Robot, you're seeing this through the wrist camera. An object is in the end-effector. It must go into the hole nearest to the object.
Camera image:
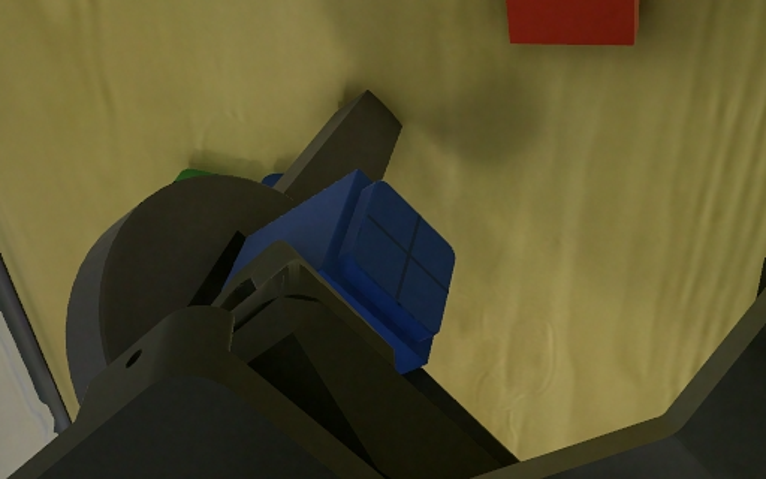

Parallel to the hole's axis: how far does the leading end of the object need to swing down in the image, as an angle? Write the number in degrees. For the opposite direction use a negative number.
0
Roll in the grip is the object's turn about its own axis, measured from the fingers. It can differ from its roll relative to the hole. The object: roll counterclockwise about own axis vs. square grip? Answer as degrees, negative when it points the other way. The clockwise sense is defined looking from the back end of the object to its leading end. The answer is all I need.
1
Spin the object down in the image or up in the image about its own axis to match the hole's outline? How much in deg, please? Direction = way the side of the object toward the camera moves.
4° up
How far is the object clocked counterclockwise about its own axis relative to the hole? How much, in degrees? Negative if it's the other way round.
4
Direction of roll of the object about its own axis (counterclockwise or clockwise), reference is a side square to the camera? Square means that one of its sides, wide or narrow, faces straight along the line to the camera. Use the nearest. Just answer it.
Counterclockwise
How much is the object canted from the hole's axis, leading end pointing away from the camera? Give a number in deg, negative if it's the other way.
-5
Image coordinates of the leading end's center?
(273, 325)
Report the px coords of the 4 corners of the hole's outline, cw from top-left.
(237, 229), (340, 324), (285, 438), (166, 338)
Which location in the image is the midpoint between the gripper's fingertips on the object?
(316, 309)
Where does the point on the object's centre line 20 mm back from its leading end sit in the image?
(332, 294)
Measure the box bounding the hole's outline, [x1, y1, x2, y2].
[166, 229, 340, 438]
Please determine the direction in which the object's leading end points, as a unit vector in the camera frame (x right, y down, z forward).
[-0.72, 0.39, 0.58]
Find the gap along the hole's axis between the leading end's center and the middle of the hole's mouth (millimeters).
6
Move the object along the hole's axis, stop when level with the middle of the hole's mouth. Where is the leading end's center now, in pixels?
(260, 332)
